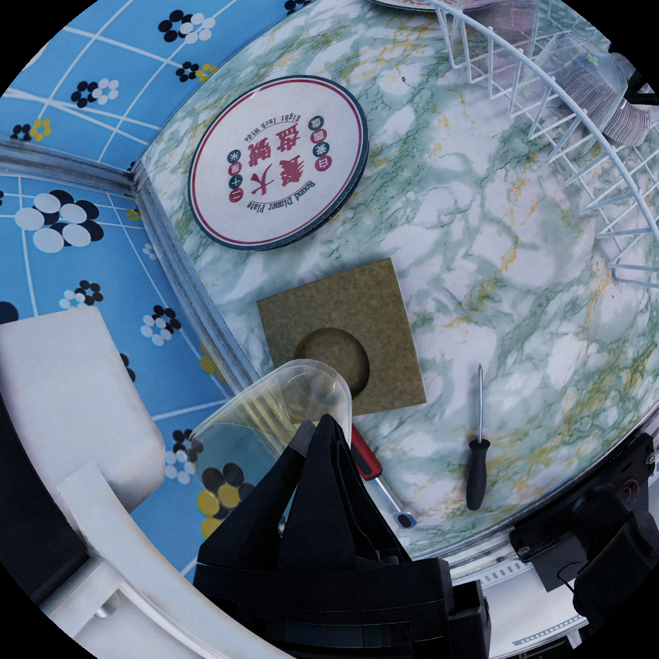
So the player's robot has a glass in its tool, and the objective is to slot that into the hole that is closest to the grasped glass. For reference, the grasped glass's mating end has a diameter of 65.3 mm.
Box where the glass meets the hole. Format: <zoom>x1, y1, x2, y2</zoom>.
<zoom>180, 280, 430, 530</zoom>
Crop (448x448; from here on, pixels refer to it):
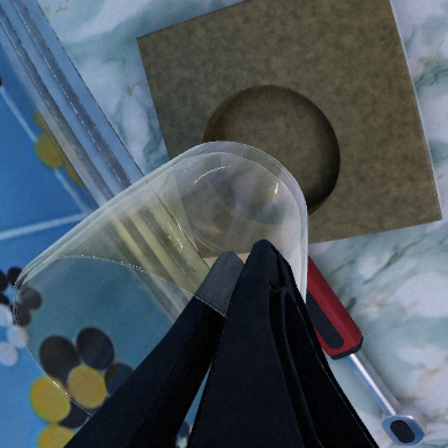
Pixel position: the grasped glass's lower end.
(234, 206)
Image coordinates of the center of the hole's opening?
(268, 157)
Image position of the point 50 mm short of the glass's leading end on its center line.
(191, 282)
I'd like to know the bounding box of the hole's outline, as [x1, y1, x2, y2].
[202, 85, 340, 224]
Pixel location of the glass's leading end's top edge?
(228, 139)
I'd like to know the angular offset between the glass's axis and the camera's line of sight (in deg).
36 degrees
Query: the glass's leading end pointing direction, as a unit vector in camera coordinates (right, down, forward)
[0.22, -0.30, 0.93]
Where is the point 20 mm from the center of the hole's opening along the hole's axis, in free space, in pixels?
(253, 168)
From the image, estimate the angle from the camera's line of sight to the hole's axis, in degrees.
23 degrees
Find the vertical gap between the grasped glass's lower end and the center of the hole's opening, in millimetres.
31 mm
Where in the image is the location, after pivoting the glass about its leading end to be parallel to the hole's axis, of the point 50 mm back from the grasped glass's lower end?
(177, 255)
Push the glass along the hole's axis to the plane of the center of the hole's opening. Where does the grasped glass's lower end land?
(258, 185)
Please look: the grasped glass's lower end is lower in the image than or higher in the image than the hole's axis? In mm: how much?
Lower, 14 mm
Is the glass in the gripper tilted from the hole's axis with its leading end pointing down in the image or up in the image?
Up
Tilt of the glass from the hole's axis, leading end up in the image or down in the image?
Up
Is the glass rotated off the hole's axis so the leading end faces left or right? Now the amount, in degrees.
Left, 4 degrees
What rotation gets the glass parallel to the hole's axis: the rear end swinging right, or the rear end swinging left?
Left
